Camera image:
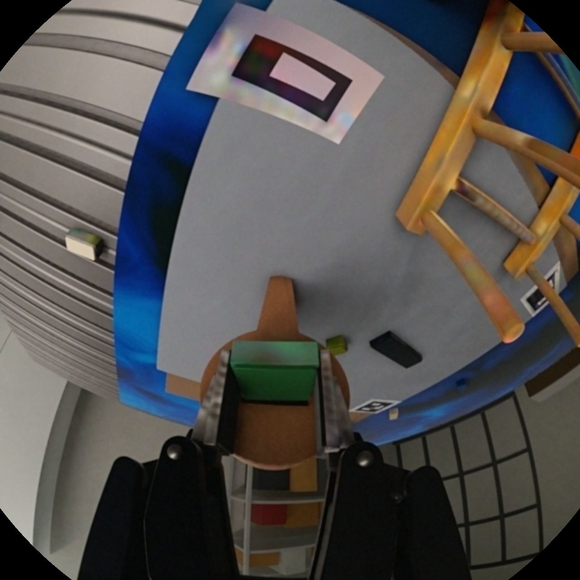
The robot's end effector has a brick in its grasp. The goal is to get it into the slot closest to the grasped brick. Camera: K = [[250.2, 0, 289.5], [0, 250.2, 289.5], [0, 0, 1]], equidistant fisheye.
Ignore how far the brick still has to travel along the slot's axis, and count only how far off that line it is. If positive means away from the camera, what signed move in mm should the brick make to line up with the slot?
+2 mm
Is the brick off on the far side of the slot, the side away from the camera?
No
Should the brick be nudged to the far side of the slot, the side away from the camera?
Yes
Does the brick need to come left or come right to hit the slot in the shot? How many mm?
Left, 1 mm
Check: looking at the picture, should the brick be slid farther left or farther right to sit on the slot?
Farther left
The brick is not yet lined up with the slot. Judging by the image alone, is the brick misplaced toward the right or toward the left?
Toward the right
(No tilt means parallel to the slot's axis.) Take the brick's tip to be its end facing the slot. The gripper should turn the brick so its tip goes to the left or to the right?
So the tip goes to the left.
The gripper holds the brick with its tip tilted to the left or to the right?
The tip is tilted to the right.
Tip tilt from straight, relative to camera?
2° toward the camera.
